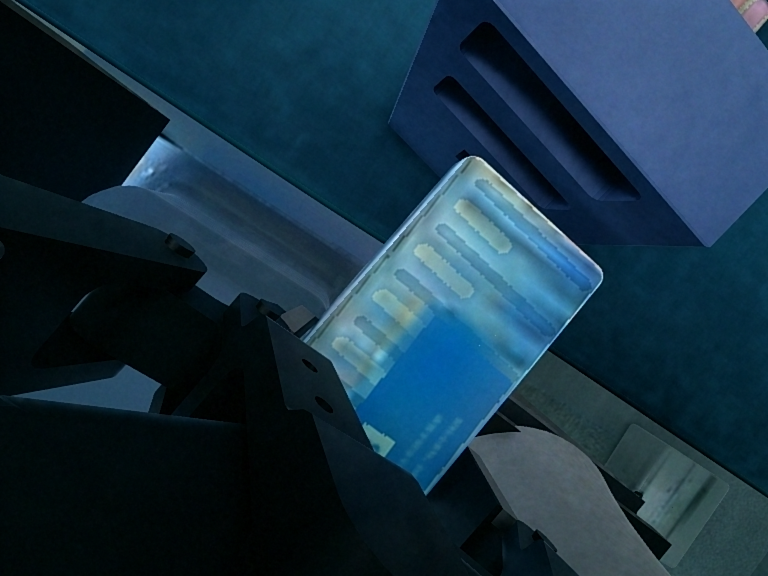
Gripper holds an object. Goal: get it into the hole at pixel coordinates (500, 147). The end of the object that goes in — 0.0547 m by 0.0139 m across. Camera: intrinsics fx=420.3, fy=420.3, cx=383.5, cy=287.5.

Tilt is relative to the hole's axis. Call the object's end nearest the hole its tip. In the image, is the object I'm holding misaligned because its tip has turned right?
No
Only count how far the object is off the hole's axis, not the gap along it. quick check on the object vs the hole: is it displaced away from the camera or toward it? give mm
toward the camera, 14.9 mm
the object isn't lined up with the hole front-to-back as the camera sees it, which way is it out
forward, toward the camera
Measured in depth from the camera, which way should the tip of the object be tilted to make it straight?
Toward the camera
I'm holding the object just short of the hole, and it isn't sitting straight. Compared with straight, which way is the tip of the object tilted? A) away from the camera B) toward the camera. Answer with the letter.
A
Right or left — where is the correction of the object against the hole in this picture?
Left
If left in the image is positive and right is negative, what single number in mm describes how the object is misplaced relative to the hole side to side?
-21.2 mm
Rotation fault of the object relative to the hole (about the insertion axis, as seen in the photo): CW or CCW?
CCW
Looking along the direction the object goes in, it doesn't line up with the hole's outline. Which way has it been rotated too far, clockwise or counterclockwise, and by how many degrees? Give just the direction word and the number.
counterclockwise 6.1
